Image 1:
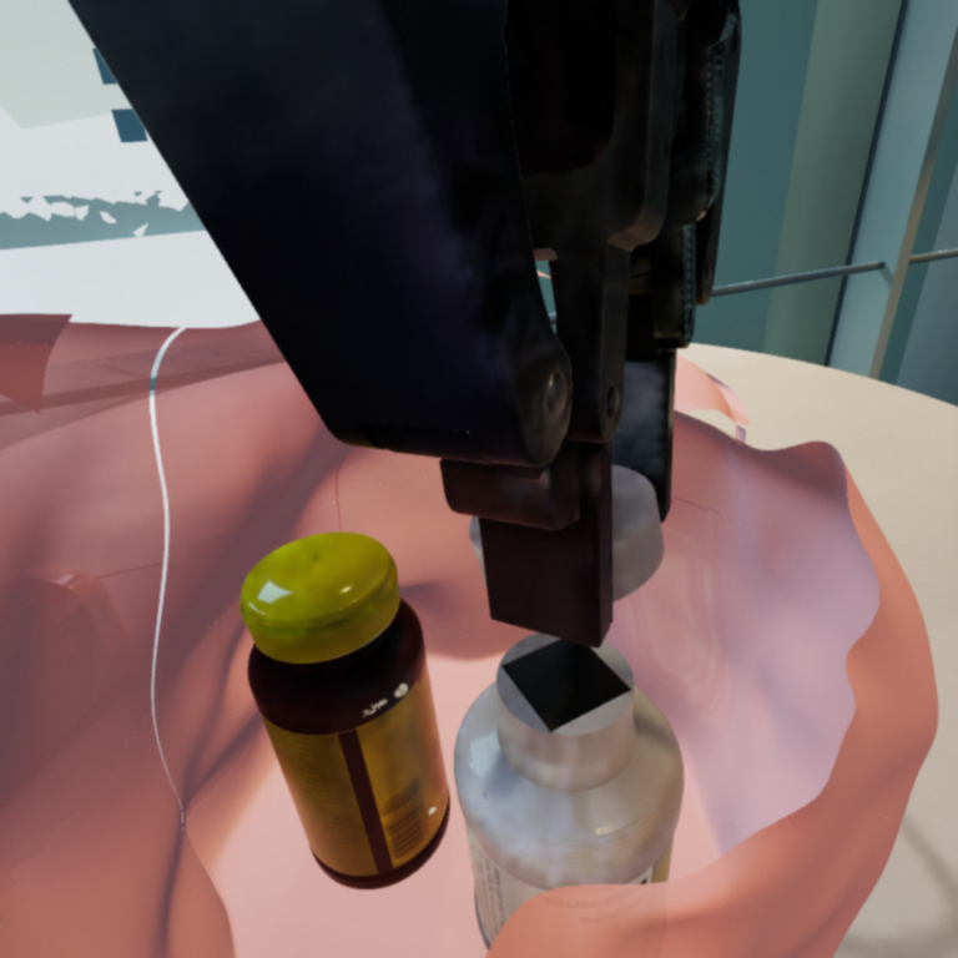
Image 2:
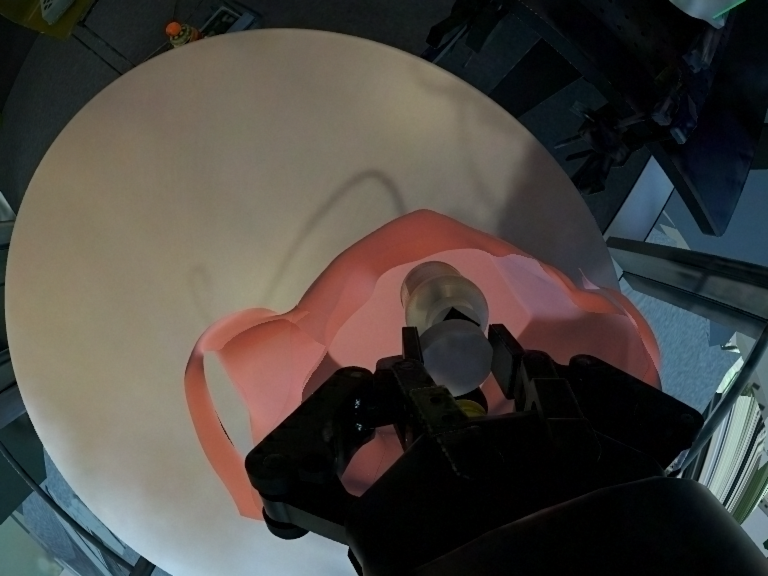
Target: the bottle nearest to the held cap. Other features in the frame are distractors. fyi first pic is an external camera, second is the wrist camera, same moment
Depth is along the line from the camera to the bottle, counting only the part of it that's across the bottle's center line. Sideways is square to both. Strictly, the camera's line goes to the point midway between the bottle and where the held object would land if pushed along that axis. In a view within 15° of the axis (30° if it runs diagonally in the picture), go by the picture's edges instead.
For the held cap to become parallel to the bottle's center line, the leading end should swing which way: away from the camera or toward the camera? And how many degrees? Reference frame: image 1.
away, 1.2°
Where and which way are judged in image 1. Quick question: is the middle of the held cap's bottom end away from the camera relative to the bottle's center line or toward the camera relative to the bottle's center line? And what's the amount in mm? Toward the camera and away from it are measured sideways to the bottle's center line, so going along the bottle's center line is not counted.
away, 8.8 mm
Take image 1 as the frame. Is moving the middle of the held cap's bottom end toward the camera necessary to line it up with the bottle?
yes
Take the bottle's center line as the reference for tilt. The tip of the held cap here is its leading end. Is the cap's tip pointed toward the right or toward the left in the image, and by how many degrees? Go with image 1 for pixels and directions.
Toward the right, 11.3°
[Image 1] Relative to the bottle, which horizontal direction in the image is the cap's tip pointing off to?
Right
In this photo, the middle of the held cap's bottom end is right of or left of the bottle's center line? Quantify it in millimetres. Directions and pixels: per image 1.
right, 1.8 mm
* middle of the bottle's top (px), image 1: (563, 677)
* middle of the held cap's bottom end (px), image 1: (570, 554)
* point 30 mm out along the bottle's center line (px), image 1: (561, 568)
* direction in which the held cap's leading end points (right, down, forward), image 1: [0.27, 0.87, 0.40]
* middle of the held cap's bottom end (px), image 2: (450, 352)
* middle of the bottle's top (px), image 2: (456, 330)
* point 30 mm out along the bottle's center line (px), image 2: (468, 351)
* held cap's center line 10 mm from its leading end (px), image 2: (455, 364)
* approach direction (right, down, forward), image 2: [-0.01, -0.22, 0.97]
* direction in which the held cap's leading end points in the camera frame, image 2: [-0.07, -0.40, 0.91]
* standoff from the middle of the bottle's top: 27.3 mm
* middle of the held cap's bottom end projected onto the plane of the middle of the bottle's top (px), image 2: (441, 333)
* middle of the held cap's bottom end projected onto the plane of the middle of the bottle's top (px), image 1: (571, 648)
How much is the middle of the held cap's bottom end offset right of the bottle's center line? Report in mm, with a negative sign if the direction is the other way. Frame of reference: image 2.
-8.5
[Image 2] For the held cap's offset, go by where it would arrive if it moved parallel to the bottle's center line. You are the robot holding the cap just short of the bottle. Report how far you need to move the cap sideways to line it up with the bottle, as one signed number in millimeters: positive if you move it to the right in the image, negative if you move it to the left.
+8.5 mm
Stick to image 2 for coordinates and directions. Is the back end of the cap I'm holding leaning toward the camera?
No.
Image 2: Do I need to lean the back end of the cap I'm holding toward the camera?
Yes.
